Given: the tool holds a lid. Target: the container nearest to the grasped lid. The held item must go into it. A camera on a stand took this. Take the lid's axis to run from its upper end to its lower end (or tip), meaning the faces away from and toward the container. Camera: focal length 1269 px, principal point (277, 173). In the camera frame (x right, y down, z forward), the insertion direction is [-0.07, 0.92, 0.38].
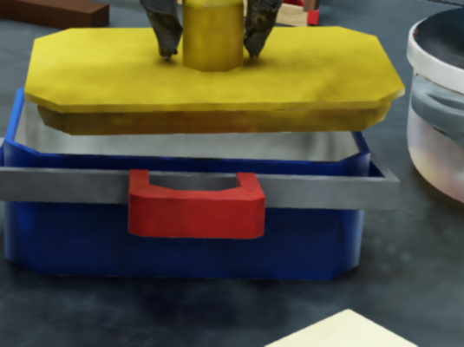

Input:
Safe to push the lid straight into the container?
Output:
No. Swing the lid's upper end 3° right, pivoting on its lower end. Shift the lid 8.2 mm left and 8.4 mm away from the camera. Then push it straight in.
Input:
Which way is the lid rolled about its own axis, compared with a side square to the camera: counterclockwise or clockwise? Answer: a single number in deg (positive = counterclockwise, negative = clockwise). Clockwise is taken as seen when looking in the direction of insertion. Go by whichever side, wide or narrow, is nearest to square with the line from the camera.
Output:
+4
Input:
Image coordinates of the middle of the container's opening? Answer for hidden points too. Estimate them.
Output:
(187, 119)
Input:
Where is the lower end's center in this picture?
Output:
(212, 97)
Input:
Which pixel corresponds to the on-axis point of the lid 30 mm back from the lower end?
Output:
(212, 13)
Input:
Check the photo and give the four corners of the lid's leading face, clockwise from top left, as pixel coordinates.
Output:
(52, 67), (357, 64), (390, 131), (41, 137)
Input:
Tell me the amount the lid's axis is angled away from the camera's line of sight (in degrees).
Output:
69°
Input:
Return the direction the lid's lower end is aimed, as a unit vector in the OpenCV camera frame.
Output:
[-0.03, 0.91, 0.41]
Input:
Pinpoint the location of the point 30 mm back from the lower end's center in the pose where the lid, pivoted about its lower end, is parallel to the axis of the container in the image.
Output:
(217, 12)
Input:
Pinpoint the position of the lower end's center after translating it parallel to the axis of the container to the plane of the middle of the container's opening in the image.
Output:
(210, 128)
